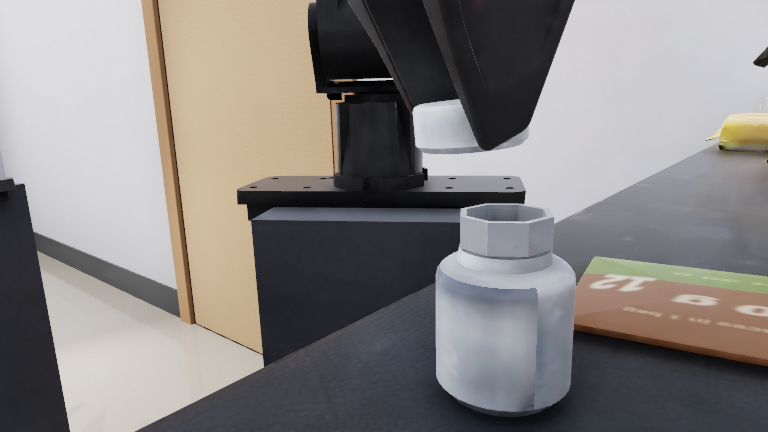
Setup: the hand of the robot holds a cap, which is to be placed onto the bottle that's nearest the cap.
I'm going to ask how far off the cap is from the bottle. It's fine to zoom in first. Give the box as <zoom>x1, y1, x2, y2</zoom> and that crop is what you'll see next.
<zoom>330, 80, 560, 310</zoom>
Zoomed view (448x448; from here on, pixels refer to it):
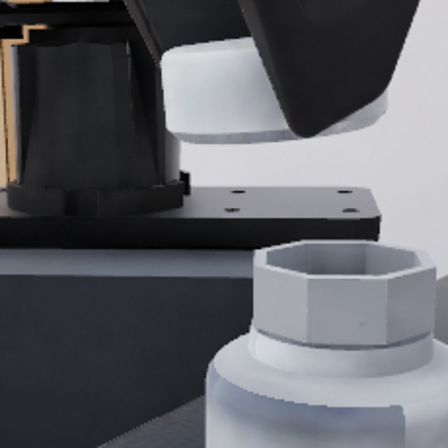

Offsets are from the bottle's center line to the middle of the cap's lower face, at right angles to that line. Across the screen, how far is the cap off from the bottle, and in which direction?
8.0 mm to the left

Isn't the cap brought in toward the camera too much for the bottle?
No

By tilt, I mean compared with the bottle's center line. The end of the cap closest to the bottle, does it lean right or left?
It leans right.

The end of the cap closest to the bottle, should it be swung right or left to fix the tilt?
It should be swung left.

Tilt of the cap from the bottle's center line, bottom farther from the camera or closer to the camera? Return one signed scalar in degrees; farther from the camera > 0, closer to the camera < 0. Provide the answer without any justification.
+1
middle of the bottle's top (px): (341, 258)
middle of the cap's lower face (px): (276, 129)
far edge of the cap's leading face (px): (279, 117)
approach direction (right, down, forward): [0.03, 0.97, 0.22]
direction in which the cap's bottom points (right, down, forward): [0.11, 0.97, 0.23]
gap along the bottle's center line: 0.0143 m
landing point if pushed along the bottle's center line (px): (275, 242)
